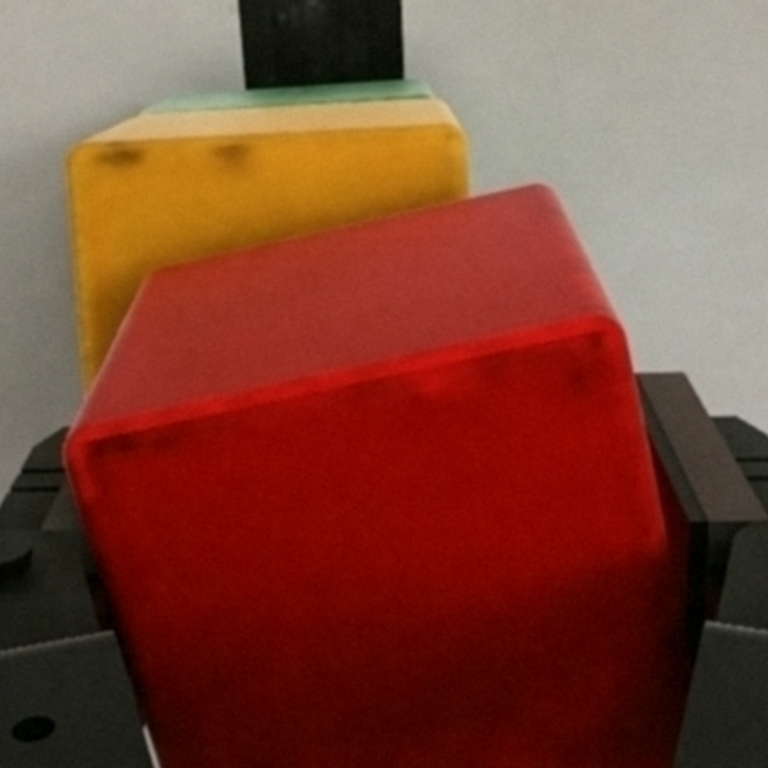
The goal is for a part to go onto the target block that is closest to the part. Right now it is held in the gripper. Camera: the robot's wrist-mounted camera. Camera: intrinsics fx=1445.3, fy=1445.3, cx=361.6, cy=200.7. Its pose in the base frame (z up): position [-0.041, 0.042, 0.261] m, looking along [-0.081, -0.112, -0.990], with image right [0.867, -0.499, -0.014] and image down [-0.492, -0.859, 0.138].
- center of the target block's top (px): (275, 334)
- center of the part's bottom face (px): (392, 415)
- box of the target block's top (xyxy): [62, 126, 482, 534]
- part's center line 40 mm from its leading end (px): (399, 597)
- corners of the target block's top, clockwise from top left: (62, 147), (464, 126), (482, 516), (94, 534)
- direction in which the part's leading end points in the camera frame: [0.01, -0.26, 0.97]
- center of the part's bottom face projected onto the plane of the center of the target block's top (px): (392, 402)
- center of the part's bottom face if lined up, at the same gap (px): (272, 345)
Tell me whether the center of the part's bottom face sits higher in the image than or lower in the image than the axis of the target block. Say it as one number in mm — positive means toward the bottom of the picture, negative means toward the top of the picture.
+8.1
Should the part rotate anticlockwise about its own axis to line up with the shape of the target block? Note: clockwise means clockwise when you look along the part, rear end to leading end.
no
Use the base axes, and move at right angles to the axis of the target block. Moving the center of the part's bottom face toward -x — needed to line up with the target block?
yes
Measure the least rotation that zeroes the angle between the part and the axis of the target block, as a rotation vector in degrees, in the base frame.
[-6, 3, 0]
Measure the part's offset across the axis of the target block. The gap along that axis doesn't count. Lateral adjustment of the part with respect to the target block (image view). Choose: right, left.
Left
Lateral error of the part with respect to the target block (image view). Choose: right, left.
Right
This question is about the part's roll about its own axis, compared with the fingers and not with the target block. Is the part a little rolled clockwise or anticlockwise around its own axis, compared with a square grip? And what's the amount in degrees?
anticlockwise, 12 degrees
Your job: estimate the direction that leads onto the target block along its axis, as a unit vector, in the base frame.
[0.00, 0.00, -1.00]
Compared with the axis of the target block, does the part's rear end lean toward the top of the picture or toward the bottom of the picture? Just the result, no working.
down
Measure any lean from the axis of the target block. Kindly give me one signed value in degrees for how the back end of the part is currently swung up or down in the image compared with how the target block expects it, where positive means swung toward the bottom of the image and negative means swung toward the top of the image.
+7°
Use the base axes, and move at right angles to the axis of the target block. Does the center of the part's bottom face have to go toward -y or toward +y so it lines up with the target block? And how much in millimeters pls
+y, 13.9 mm
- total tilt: 7 degrees
